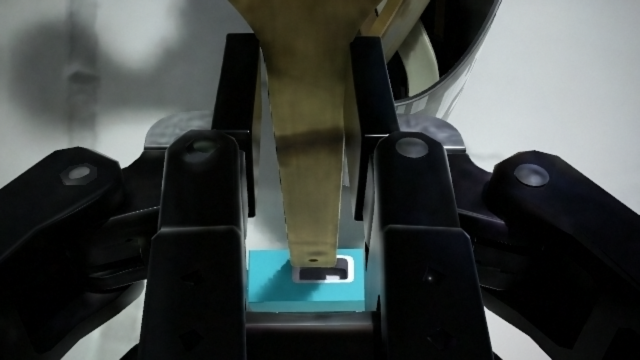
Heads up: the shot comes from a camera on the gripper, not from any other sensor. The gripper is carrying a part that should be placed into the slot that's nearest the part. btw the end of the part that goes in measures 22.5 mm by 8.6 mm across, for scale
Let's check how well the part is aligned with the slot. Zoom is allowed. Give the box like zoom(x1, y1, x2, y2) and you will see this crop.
zoom(240, 210, 370, 340)
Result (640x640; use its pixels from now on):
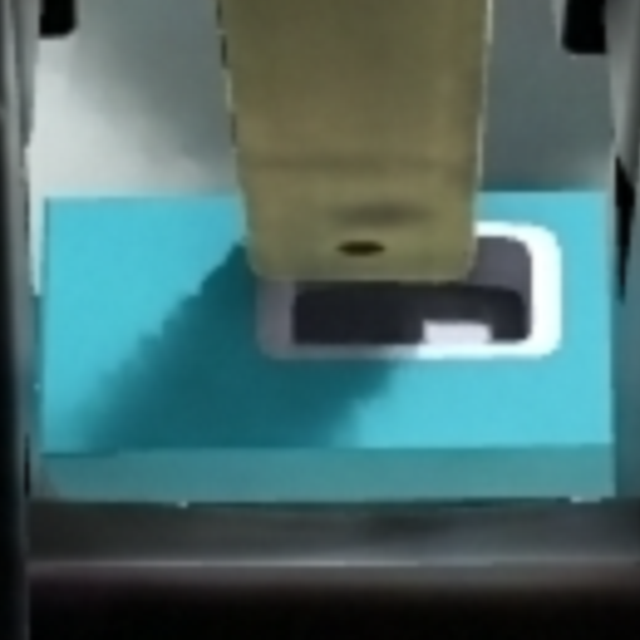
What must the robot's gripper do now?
Move the part 0.0047 m to the right and 0.0038 m toward the bottom of the picture. Then push it straight in.
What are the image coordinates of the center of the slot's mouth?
(408, 288)
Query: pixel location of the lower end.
(361, 245)
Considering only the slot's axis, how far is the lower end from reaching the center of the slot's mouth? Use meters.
Can't tell exactly from nearly end-on: probably 0.0000 to 0.0090 m. A side view would help.
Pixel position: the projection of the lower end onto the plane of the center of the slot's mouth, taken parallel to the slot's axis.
(362, 252)
